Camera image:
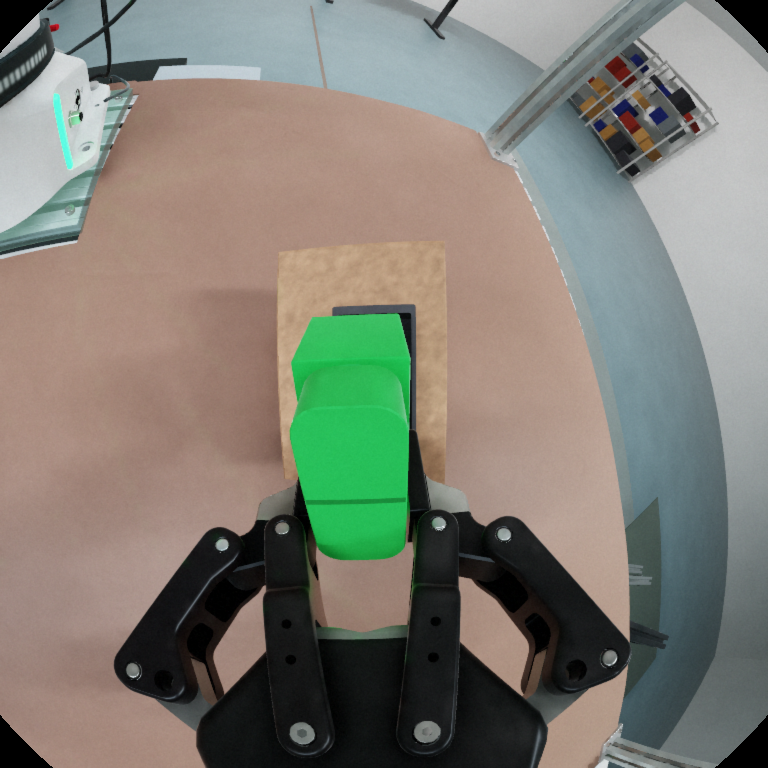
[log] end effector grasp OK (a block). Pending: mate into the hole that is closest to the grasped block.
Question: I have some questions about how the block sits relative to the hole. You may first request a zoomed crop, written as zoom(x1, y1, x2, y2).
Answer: zoom(220, 260, 490, 530)
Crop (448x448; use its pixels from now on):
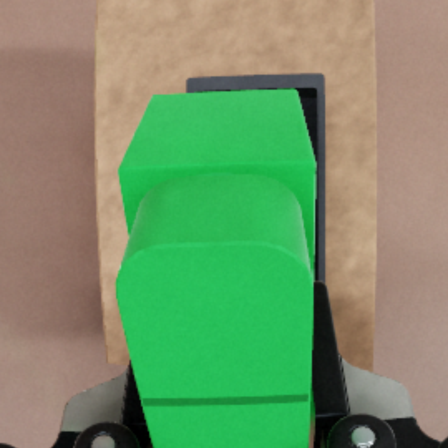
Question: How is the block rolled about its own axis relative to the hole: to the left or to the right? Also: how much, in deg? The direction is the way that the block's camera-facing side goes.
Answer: 1° right
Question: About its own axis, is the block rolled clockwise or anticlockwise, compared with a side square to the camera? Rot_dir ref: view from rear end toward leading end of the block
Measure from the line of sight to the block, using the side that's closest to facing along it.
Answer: anticlockwise
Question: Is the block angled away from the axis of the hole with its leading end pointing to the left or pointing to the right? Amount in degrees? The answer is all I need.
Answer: 10° left
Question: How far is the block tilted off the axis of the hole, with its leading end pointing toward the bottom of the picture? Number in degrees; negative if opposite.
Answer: -24
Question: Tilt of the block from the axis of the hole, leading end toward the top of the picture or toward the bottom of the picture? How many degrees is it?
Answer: 24° up
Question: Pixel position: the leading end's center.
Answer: [231, 219]
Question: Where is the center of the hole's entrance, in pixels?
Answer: [255, 206]
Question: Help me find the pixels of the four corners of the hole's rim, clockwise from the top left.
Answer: [193, 91], [317, 87], [317, 320], [198, 316]
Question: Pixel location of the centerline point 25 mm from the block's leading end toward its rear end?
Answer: [228, 282]
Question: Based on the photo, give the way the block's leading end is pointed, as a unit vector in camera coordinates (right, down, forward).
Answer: [-0.04, -0.49, 0.87]
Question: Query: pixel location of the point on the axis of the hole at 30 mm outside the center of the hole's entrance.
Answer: [234, 218]
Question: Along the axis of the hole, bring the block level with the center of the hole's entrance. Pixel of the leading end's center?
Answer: [255, 205]
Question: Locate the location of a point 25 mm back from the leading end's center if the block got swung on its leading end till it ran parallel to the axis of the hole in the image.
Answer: [204, 234]
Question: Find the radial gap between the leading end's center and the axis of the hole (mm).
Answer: 0.1
